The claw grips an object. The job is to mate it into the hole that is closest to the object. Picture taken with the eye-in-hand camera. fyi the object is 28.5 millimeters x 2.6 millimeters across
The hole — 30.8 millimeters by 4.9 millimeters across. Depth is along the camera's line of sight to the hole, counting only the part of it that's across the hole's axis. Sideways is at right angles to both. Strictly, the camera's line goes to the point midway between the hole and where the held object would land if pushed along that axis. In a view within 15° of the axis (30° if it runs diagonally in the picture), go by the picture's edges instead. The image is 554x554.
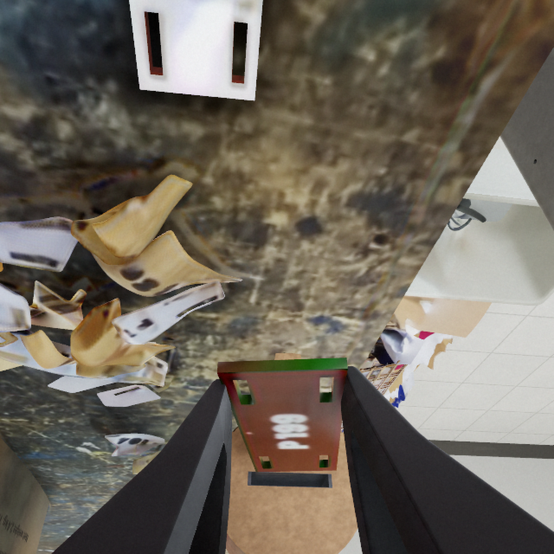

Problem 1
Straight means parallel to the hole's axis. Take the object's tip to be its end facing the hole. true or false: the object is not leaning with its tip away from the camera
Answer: false
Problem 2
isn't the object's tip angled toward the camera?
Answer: no
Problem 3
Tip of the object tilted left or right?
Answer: Right
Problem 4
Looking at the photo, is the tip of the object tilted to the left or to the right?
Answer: To the right.
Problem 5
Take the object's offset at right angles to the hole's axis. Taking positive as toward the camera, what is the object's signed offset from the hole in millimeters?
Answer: +2 mm
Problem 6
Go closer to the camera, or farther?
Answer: Farther.
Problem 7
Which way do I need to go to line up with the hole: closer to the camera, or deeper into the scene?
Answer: Deeper into the scene.
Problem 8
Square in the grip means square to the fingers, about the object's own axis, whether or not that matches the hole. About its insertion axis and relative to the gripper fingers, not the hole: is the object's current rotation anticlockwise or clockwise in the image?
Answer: clockwise
